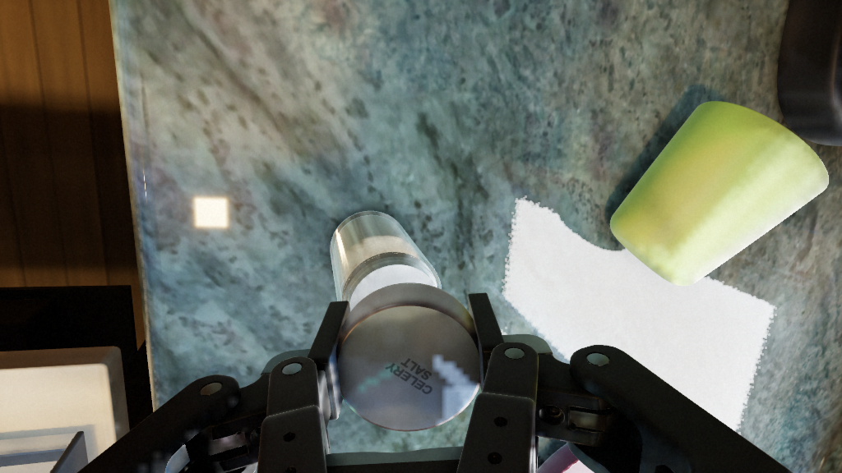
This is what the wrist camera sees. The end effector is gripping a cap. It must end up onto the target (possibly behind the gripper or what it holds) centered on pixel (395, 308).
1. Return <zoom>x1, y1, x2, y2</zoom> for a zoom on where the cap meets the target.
<zoom>290, 160, 570, 440</zoom>
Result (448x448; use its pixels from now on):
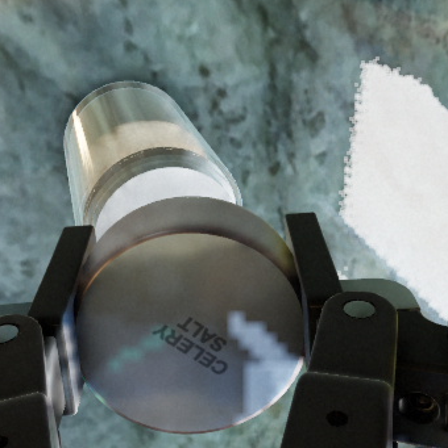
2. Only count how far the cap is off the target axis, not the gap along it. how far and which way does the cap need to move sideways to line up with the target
1 mm right
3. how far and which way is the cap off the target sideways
1 mm left
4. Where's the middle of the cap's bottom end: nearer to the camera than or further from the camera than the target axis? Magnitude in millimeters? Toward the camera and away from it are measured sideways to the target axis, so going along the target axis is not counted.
2 mm nearer
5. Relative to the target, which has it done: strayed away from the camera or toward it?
toward
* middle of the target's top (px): (168, 237)
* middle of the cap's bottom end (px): (190, 296)
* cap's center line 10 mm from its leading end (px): (189, 324)
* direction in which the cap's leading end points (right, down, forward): [-0.01, -0.28, 0.96]
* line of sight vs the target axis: 27.6°
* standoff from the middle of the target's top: 32 mm
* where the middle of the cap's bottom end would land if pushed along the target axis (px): (163, 231)
